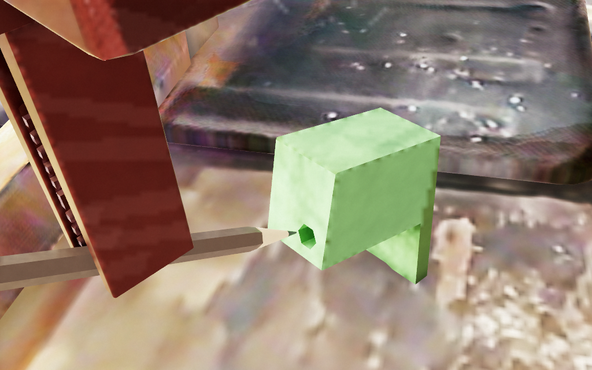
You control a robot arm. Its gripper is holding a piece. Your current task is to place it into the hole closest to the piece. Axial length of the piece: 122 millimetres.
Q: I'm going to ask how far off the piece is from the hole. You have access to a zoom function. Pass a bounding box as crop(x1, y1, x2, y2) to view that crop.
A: crop(230, 190, 340, 300)
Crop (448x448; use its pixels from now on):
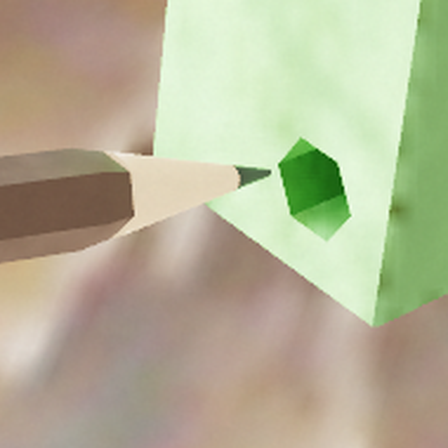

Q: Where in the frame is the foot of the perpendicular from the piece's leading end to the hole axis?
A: (281, 203)

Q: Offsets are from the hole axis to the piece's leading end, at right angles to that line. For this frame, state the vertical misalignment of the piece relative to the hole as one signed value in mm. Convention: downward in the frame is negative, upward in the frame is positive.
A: +2 mm

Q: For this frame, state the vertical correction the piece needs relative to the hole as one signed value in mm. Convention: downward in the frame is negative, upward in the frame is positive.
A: -2 mm

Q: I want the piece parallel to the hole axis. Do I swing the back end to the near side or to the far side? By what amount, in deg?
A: far side, 9 deg

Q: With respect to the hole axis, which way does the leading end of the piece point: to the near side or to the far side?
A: far side

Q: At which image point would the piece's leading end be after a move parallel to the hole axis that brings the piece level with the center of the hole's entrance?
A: (300, 159)

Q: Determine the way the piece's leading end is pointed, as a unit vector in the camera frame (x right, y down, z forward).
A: [0.71, -0.05, 0.70]

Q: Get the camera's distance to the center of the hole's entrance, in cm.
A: 20.2 cm

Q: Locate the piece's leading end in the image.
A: (268, 172)

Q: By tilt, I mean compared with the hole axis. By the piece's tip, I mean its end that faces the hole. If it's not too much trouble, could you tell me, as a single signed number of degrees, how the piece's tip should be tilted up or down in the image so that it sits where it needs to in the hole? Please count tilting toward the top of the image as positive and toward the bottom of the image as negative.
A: +10°

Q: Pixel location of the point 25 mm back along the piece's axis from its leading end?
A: (8, 208)
